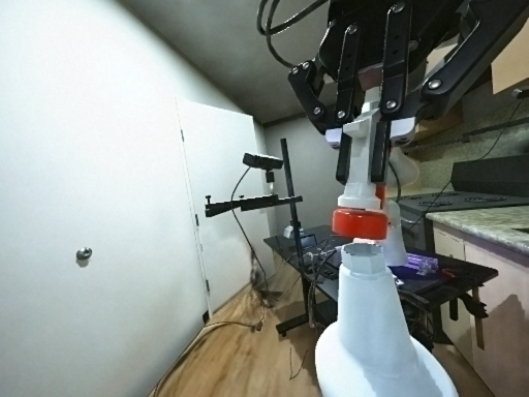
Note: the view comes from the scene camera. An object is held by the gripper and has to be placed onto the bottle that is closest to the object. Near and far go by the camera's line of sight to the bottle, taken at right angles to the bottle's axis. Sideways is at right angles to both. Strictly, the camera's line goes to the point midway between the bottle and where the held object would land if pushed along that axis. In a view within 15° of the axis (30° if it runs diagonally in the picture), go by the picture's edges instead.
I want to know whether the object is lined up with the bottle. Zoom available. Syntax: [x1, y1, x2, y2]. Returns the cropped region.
[230, 50, 460, 280]
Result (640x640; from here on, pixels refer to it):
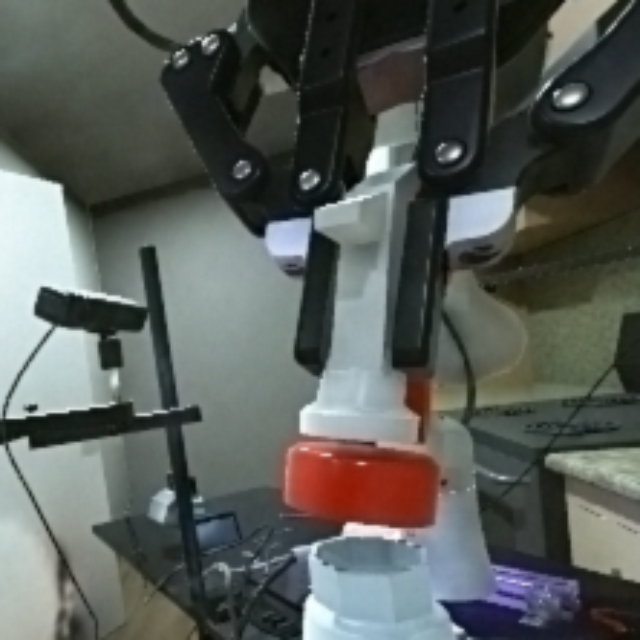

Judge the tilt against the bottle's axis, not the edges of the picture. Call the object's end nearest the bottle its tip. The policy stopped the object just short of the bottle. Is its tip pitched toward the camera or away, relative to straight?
Its tip is pitched toward the camera.

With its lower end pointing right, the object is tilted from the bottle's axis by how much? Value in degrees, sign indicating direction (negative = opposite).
-10

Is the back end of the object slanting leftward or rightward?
It slants rightward.

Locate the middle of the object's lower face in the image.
[355, 509]

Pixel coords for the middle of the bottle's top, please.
[366, 552]

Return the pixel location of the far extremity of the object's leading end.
[353, 497]

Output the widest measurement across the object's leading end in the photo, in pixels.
153 px

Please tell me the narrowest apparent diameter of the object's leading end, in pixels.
25 px

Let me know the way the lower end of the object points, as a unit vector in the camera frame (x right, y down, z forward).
[-0.06, 1.00, 0.05]

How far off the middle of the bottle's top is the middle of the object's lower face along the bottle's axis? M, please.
0.0117 m

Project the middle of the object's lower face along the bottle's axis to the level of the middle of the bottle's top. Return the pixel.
[360, 554]

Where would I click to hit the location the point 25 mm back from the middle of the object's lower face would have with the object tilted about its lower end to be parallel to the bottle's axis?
[343, 410]
